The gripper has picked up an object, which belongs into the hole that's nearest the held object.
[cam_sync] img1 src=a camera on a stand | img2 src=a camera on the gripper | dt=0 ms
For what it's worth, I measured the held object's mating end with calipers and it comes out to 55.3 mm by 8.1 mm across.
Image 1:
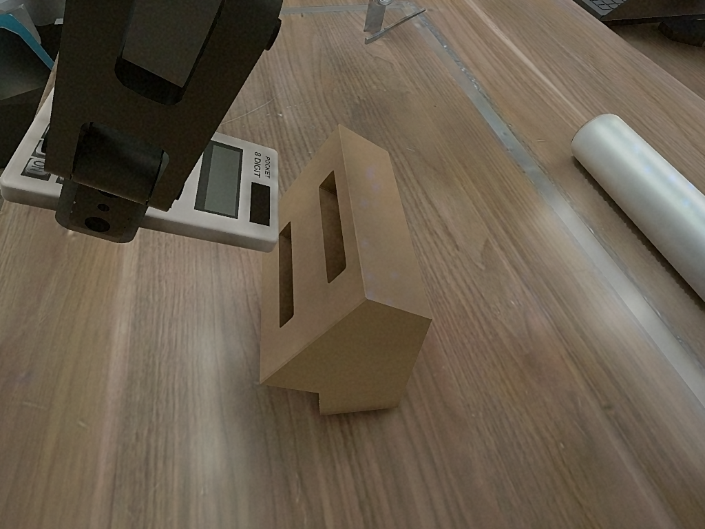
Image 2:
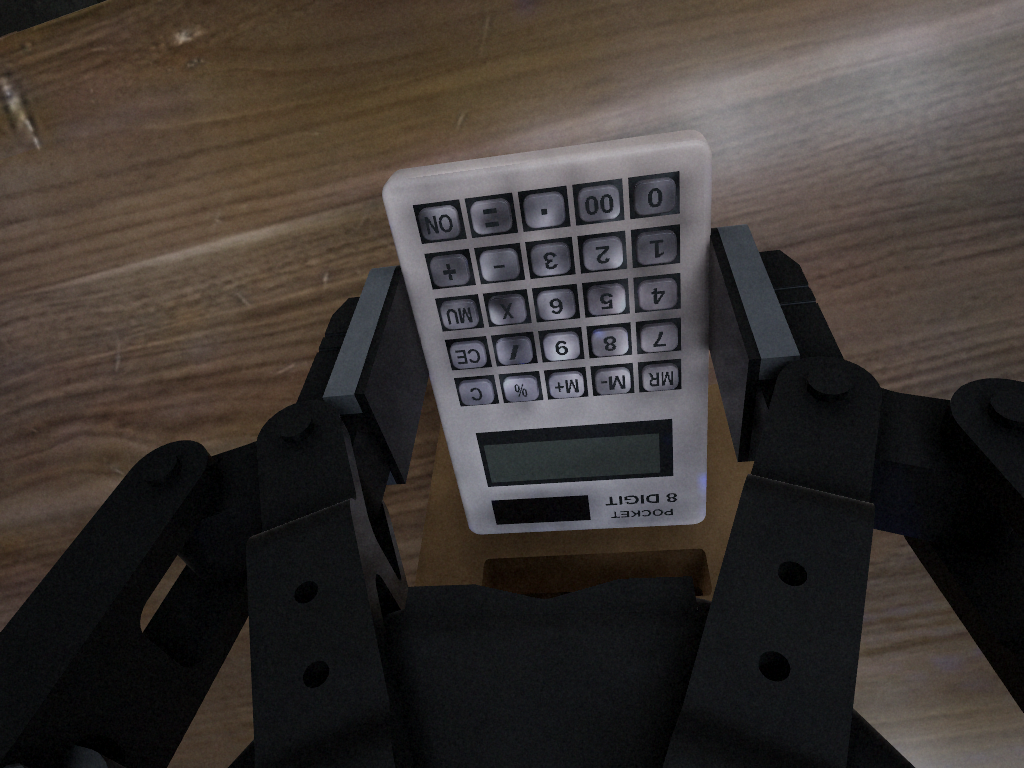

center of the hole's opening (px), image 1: (331, 222)
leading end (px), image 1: (276, 198)
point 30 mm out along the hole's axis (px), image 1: (271, 197)
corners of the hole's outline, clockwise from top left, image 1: (333, 168), (346, 267), (327, 285), (318, 186)
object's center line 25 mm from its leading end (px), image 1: (214, 182)
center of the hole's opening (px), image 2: (592, 576)
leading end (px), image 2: (584, 519)
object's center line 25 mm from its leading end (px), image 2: (574, 438)
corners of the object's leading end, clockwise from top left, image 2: (475, 513), (699, 501), (704, 526), (471, 537)
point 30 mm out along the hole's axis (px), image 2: (582, 513)
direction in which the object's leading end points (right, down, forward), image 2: [0.15, 0.82, 0.55]
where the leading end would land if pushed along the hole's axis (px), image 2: (593, 577)
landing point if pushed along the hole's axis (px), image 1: (331, 221)
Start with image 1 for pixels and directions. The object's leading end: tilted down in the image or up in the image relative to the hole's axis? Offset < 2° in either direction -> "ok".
up
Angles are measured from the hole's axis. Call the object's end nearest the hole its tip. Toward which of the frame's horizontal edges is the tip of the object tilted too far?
Toward the top edge
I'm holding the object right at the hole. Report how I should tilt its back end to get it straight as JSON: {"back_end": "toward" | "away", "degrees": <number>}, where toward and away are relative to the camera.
{"back_end": "toward", "degrees": 7}
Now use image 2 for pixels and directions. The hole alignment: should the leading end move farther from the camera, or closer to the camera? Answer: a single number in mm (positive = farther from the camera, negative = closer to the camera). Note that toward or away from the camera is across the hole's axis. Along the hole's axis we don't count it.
+0.4
